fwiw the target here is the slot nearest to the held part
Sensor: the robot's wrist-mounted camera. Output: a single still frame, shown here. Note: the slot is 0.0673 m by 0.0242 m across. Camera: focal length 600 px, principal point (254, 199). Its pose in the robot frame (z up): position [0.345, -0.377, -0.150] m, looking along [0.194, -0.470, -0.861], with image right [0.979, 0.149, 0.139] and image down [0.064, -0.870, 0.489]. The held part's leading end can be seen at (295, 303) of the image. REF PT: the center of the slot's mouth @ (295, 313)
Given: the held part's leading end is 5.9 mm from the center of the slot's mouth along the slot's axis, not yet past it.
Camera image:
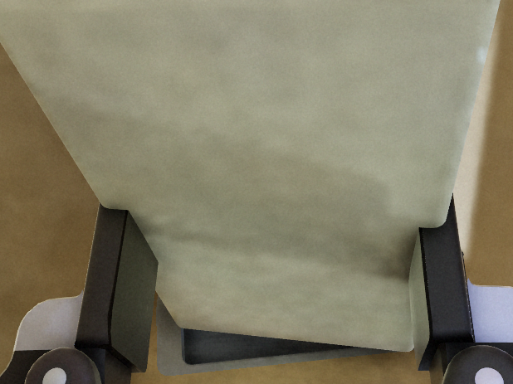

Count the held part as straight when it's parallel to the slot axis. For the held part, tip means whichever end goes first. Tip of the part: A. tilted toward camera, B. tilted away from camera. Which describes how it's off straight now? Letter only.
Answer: B
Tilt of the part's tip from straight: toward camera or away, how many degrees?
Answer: Away, 2°
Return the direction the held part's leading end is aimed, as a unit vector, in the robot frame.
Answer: [0.32, -0.85, -0.42]
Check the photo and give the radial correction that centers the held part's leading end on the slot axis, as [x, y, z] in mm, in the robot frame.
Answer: [0.4, -0.1, 0.3]
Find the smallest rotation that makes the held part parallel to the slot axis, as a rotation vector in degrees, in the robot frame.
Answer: [0, 3, -7]
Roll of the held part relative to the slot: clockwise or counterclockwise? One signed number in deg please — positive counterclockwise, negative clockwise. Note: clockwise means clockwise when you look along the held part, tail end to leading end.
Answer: -15
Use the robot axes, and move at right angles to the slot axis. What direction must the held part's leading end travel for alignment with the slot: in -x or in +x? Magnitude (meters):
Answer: +x, 0.0004 m
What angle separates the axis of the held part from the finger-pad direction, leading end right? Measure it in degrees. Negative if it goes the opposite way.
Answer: 0
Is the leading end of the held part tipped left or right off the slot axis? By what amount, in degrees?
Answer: right, 8°
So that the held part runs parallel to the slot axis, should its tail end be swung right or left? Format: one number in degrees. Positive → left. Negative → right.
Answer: -8
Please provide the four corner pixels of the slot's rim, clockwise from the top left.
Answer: (179, 287), (398, 266), (418, 340), (182, 365)
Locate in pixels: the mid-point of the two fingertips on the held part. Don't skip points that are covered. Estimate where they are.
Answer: (275, 168)
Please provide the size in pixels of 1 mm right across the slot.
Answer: 3.4
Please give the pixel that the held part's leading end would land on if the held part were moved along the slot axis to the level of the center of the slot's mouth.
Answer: (294, 312)
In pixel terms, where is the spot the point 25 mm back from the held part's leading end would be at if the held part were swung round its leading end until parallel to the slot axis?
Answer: (301, 261)
